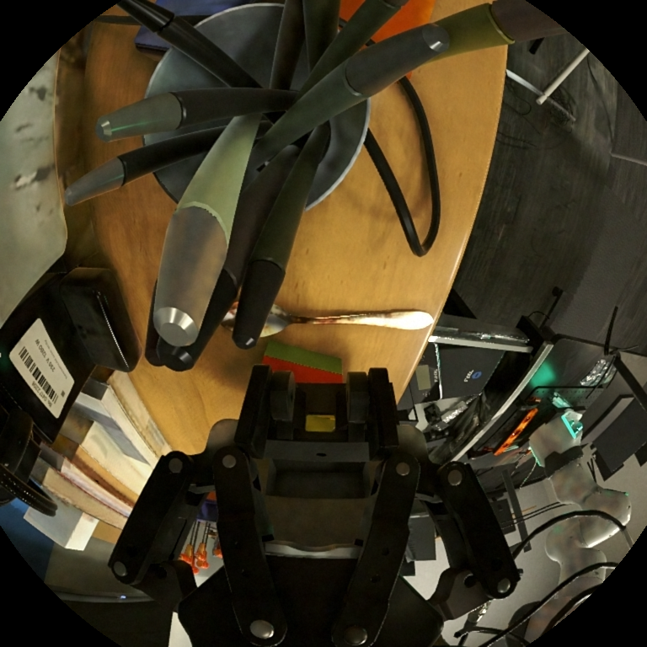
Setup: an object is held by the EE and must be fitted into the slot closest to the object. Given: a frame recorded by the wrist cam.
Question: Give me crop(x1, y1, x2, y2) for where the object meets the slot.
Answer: crop(230, 340, 420, 530)
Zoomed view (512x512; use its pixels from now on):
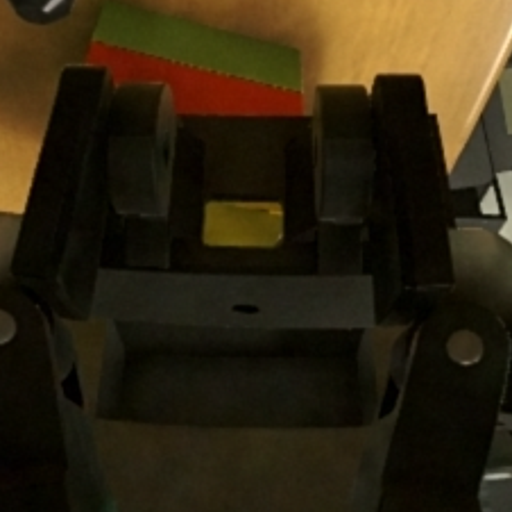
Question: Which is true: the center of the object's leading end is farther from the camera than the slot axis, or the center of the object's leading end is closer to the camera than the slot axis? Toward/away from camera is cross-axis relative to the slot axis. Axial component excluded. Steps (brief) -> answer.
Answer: Leading end at (247, 257), slot at (237, 371)
Gap along the axis ≈ 58.1 mm
Pushed straight in, it lands at (249, 356)
Its miss has a component of 14.5 px farther from the camera
Scale that way ≈ 3.13 px/mm
Offset = 14.5 / 3.13 = 4.6 mm
=> farther
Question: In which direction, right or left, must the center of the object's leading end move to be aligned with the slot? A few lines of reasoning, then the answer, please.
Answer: Leading end at (247, 257), slot at (237, 371)
Gap along the axis ≈ 58.1 mm
Pushed straight in, it lands at (249, 356)
Its miss has a component of 12.3 px right
Scale that way ≈ 3.55 px/mm
Offset = 12.3 / 3.55 = 3.5 mm
=> left
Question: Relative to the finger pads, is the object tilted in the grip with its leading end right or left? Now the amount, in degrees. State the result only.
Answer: right, 2 deg
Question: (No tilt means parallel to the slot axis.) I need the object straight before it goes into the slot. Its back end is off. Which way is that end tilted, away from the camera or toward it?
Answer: Toward the camera.
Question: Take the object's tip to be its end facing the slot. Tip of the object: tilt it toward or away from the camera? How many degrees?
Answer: Toward, 7°
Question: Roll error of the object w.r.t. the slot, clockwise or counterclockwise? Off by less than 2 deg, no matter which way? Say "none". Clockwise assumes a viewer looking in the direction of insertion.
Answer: none
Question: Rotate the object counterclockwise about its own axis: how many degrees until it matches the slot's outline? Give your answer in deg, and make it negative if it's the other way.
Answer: 0
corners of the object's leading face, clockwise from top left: (87, 184), (412, 186), (428, 325), (65, 320)
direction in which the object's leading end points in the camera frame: [0.02, 0.75, 0.67]
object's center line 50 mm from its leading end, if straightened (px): (244, 104)
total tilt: 7 deg
